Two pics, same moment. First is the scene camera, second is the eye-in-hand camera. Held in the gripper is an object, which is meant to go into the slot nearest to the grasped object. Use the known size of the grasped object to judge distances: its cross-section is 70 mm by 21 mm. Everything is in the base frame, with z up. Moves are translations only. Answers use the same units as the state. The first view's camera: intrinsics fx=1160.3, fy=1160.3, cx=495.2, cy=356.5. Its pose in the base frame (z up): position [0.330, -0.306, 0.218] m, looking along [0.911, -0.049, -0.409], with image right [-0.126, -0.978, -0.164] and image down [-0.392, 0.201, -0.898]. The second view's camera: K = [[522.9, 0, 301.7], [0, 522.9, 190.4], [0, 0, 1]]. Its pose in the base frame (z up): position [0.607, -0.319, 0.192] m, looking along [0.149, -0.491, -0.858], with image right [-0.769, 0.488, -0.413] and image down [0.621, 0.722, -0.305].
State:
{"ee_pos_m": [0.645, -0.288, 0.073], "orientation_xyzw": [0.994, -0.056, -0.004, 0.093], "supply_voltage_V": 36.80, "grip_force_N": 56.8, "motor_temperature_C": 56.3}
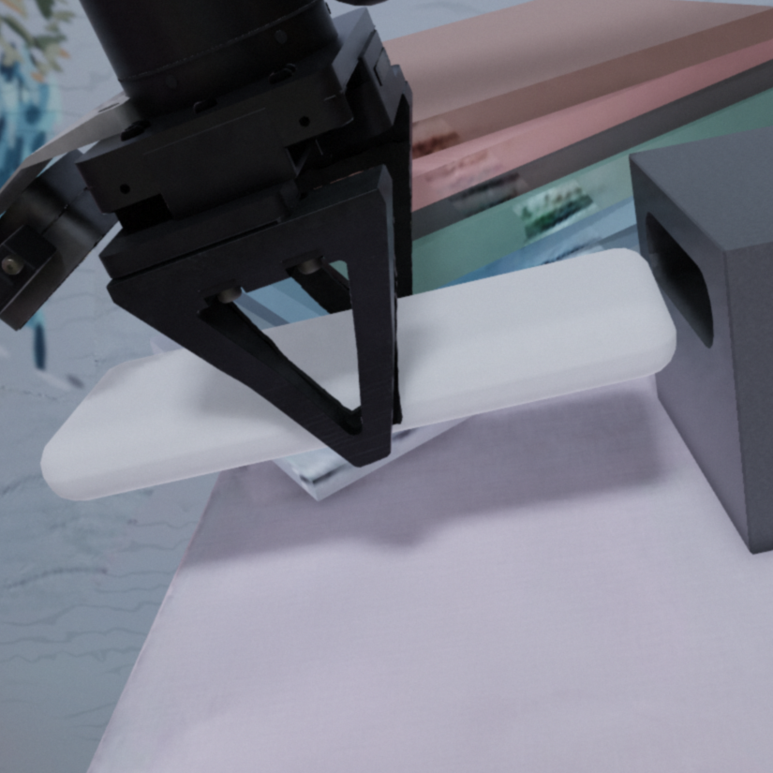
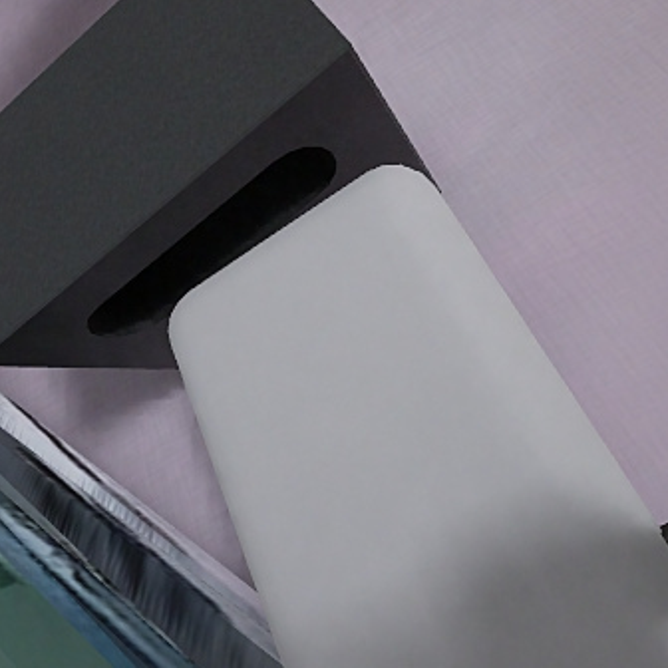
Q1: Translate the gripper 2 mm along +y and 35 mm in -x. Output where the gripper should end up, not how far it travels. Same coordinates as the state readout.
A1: [0.610, -0.286, 0.073]
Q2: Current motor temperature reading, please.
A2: 56.3 C
